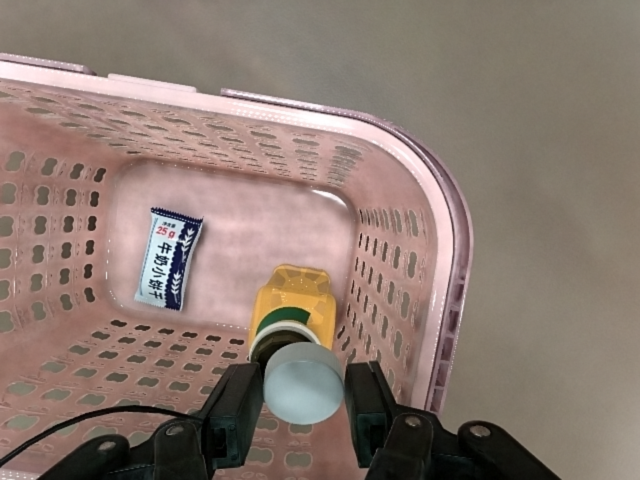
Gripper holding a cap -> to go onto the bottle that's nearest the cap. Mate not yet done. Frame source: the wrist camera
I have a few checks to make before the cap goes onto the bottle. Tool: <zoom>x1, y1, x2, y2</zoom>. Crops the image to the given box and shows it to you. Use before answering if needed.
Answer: <zoom>200, 280, 400, 480</zoom>
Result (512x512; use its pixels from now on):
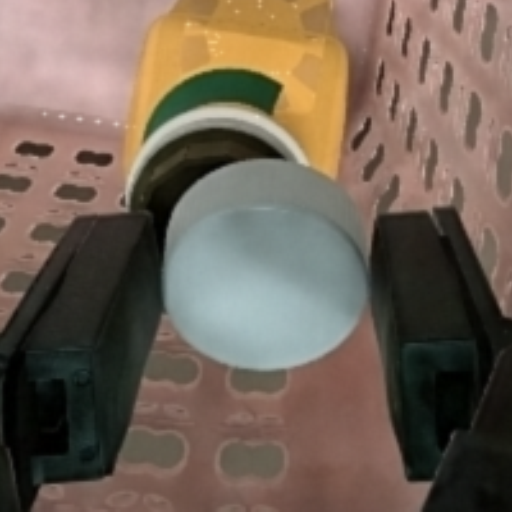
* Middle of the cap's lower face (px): (267, 242)
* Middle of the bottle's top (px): (214, 234)
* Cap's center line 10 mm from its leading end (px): (265, 281)
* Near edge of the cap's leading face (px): (281, 158)
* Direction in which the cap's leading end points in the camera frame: [-0.02, -0.31, 0.95]
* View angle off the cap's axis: 41°
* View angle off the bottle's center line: 28°
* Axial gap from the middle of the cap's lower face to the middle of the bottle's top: 6 mm
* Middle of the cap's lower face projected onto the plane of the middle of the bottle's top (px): (268, 228)
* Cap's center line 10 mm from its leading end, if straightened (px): (264, 270)
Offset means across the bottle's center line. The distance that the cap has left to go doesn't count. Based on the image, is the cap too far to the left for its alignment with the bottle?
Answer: No
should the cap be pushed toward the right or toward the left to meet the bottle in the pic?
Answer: toward the left
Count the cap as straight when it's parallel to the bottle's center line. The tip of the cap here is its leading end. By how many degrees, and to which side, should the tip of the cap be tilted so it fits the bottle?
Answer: 3° to the right
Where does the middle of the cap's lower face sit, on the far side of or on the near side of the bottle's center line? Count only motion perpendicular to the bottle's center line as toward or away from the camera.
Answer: Near side
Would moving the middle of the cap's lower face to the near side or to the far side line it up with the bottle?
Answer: Far side
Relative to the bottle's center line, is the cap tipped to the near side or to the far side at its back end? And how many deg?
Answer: Far side, 13°
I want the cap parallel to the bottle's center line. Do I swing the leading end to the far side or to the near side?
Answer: Far side
